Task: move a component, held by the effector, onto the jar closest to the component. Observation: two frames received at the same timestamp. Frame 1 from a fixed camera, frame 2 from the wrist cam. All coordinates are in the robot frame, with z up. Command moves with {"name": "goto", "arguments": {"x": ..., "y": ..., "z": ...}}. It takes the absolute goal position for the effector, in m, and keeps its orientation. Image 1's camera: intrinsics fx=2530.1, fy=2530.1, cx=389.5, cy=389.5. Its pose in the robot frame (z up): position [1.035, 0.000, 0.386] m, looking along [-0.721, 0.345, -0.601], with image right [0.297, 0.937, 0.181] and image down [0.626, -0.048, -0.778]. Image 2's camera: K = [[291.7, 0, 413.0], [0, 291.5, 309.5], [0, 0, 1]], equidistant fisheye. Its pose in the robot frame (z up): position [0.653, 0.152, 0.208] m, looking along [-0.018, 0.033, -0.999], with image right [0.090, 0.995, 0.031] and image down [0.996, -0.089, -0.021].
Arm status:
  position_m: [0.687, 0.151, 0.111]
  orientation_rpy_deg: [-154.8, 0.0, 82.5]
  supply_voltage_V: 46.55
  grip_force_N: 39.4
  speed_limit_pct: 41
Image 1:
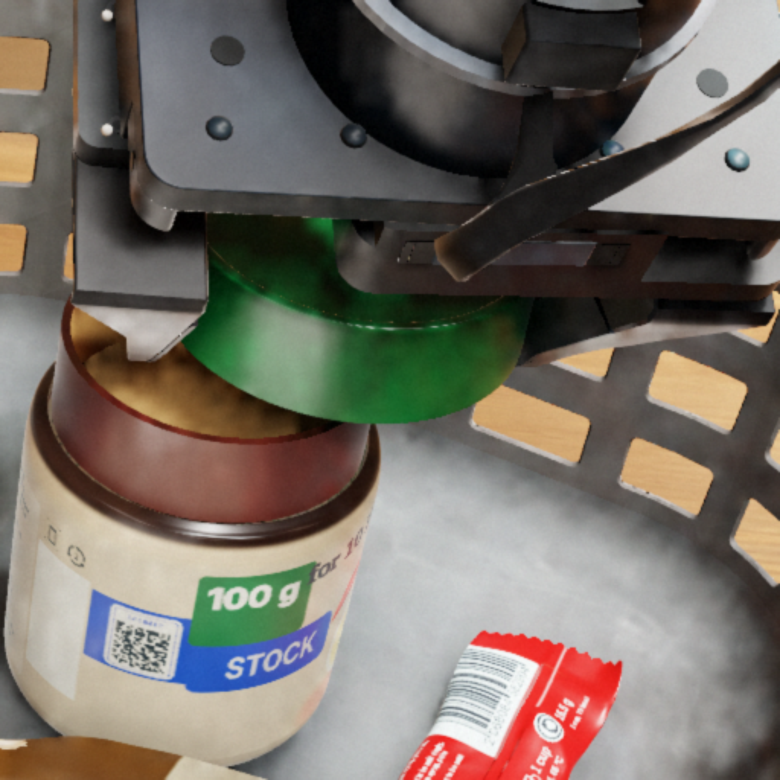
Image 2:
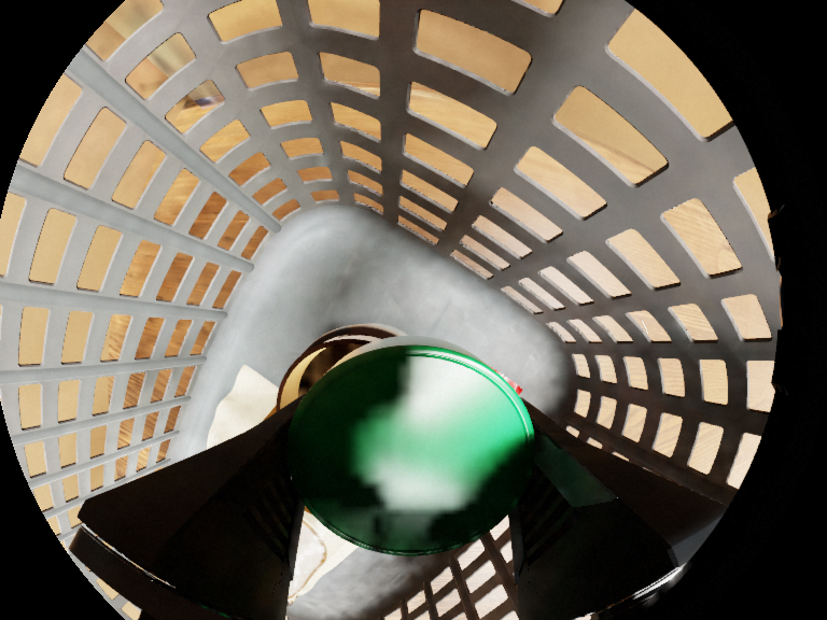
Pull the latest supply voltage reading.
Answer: 46.55 V
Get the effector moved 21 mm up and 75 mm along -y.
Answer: {"name": "goto", "arguments": {"x": 0.687, "y": 0.076, "z": 0.132}}
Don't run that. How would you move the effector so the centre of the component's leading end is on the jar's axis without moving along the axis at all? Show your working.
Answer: Now at [0.687, 0.151, 0.111]
Move by [-0.004, -0.020, 0.000]
x: 0.687 - 0.004 = 0.683
y: 0.151 - 0.020 = 0.131
z: 0.111 + 0.000 = 0.111
=> {"name": "goto", "arguments": {"x": 0.683, "y": 0.131, "z": 0.111}}
